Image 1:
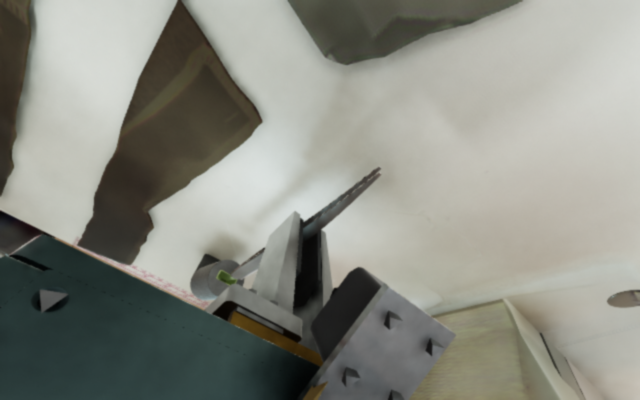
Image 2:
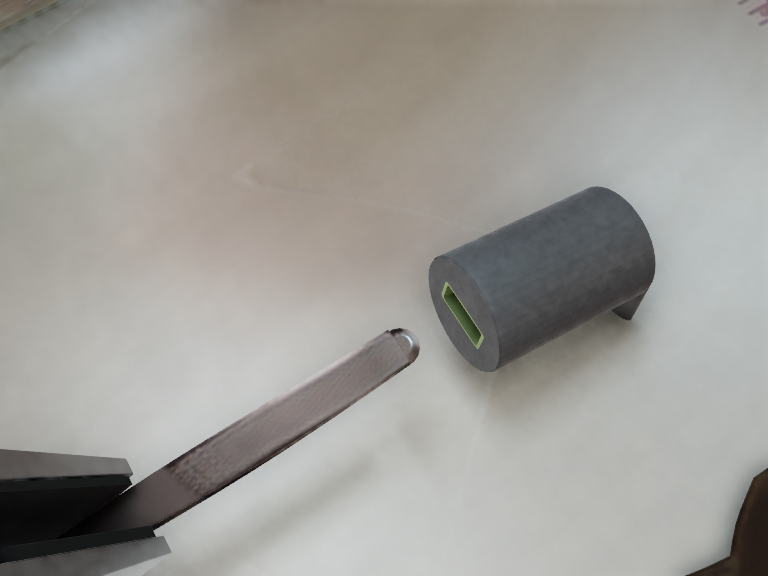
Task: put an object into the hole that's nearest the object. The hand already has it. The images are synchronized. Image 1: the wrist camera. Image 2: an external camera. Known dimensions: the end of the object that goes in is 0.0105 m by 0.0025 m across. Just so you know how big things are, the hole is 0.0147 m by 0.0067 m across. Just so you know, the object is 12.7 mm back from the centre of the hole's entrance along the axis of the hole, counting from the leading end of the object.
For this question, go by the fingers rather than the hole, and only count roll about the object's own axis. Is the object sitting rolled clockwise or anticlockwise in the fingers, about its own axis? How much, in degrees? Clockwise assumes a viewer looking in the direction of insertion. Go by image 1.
0 degrees
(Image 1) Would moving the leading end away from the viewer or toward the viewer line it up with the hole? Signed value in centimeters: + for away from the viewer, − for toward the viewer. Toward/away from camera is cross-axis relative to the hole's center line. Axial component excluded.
+0.02
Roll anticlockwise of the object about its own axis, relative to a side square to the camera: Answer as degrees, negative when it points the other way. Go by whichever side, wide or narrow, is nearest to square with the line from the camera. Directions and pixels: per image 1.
+30
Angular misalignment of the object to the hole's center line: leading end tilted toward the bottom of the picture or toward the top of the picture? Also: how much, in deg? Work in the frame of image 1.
12 degrees down
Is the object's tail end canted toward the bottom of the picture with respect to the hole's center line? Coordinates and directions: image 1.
no
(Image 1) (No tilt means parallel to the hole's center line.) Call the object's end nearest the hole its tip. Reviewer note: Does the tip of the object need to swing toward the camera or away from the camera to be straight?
The tip needs to swing 5° away from the camera.
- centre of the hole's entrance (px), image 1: (227, 278)
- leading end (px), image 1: (233, 277)
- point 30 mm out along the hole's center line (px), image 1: (243, 274)
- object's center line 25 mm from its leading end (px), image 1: (249, 266)
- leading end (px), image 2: (416, 336)
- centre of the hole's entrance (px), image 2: (461, 315)
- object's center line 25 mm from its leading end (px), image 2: (324, 396)
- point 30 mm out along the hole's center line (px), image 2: (350, 370)
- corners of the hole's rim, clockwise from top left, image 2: (447, 284), (481, 334), (476, 346), (443, 297)
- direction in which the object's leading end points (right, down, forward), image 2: [0.83, -0.54, 0.13]
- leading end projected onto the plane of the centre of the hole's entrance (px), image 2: (462, 313)
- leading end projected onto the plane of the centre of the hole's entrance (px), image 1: (226, 279)
